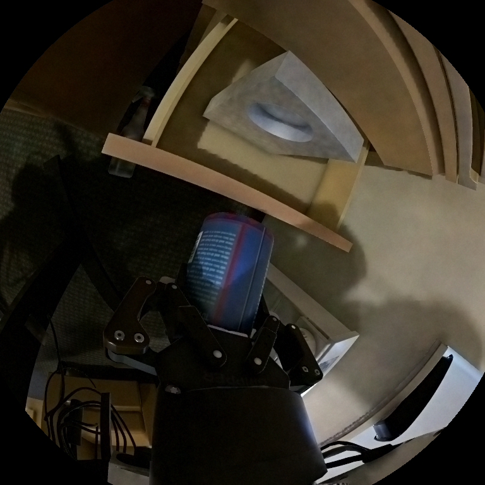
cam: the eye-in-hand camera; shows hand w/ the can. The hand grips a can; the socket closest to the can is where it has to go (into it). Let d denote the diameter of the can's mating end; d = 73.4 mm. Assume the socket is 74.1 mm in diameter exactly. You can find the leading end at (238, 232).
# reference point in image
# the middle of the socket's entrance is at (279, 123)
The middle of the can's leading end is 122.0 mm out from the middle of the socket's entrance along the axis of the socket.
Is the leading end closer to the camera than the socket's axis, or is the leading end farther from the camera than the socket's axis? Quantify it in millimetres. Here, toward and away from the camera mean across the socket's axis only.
Can't tell exactly from this view: probably between 9.0 mm closer and 2.0 mm farther. A closer look or another angle would help.

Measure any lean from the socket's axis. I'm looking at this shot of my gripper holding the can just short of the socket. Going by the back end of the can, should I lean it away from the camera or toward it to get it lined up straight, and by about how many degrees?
Away from the camera, 35°

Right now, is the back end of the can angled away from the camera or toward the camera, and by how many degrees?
Toward the camera, 35 degrees

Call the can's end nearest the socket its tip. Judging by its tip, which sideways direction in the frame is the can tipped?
Left

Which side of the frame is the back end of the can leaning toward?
Right
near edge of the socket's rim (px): (286, 108)
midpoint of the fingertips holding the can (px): (219, 280)
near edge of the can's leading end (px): (243, 214)
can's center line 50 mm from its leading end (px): (224, 279)
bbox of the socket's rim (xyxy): [246, 102, 313, 141]
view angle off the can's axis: 65 degrees
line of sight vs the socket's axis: 65 degrees
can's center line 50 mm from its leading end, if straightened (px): (220, 274)
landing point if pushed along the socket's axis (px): (285, 126)
